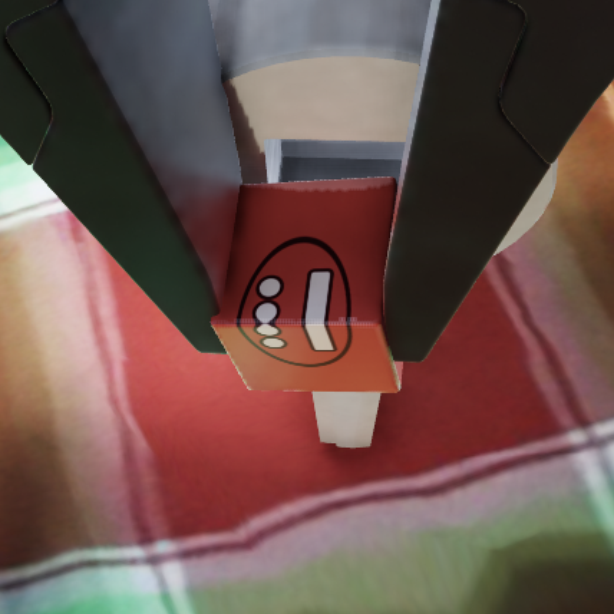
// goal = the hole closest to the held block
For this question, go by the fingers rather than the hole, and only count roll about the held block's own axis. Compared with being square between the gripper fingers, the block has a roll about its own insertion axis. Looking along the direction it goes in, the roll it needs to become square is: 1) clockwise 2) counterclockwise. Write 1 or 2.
1

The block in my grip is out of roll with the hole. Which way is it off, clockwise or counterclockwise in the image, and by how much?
Counterclockwise, by 9°.

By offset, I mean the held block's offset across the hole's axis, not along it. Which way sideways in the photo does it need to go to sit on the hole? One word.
right

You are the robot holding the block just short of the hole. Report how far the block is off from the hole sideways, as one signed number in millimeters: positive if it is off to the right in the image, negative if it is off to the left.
-2 mm

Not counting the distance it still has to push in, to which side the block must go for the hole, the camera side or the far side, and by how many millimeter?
To the far side, 2 mm.

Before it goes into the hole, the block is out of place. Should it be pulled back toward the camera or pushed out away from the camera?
Pushed out
